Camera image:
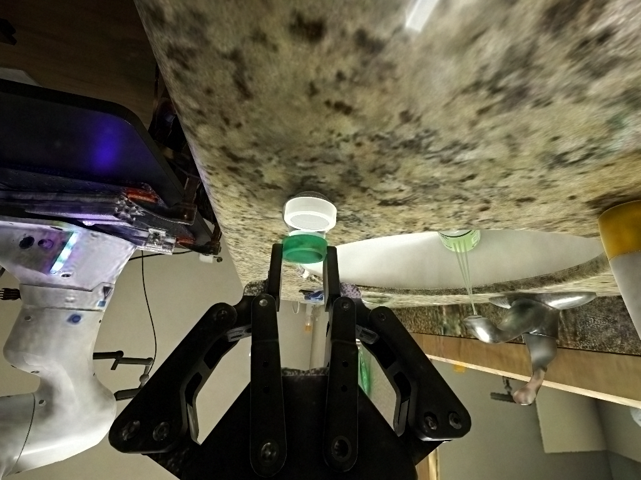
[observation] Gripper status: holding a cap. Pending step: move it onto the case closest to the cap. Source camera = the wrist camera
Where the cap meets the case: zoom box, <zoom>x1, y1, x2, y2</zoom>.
<zoom>280, 180, 380, 280</zoom>
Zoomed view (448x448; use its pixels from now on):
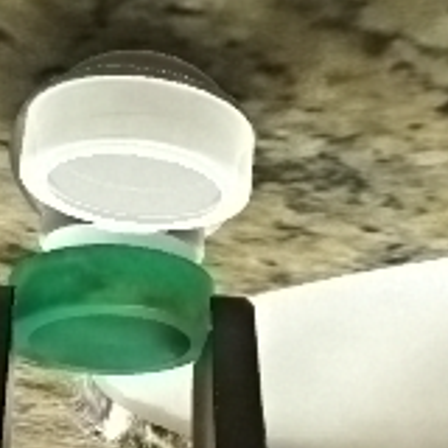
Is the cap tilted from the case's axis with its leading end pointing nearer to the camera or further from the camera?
further
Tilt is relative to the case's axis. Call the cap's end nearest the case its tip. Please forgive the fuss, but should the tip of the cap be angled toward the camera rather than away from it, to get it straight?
Yes
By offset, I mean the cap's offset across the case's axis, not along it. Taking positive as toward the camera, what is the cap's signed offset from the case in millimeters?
+12 mm
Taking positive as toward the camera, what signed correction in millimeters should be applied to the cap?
-12 mm
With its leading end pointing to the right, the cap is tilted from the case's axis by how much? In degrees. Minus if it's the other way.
-4.2
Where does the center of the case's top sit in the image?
x=120, y=251
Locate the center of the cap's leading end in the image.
x=111, y=286
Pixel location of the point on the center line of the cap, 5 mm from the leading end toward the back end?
x=110, y=317
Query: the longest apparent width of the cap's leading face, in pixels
208 px
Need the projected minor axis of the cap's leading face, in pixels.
81 px
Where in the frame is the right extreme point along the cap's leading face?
x=214, y=290
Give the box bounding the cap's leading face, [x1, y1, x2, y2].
[7, 242, 214, 323]
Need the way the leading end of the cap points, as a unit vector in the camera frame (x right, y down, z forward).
[0.00, -0.91, 0.40]
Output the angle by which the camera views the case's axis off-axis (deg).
71.1 deg
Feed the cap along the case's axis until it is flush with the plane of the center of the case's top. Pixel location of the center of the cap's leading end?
x=118, y=224
